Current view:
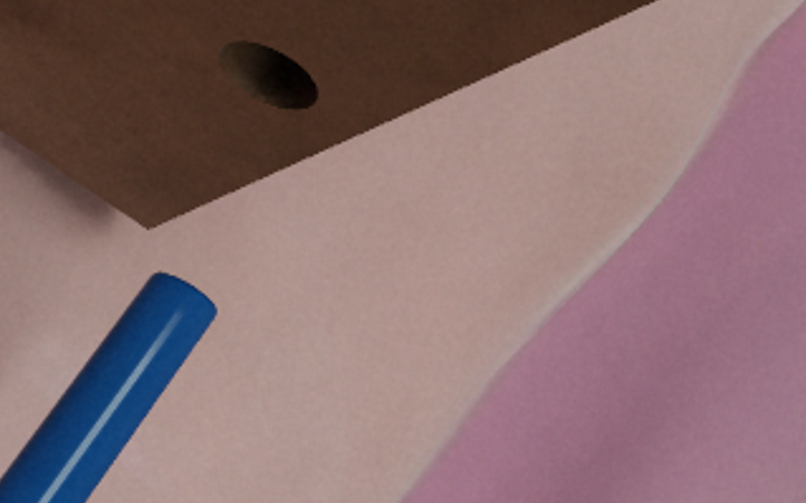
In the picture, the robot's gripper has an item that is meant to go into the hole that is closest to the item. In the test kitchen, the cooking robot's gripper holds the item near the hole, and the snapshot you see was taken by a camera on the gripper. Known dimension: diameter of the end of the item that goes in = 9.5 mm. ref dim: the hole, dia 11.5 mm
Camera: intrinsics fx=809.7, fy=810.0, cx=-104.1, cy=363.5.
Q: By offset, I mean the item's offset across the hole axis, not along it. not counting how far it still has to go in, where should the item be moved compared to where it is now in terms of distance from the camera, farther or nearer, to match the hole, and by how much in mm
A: nearer, 7 mm

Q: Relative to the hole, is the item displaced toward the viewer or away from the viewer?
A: Away from the viewer

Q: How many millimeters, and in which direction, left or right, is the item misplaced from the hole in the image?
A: 6 mm, right

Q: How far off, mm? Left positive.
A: -6 mm

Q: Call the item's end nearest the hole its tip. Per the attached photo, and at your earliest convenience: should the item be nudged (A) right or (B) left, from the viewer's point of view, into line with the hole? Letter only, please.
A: B
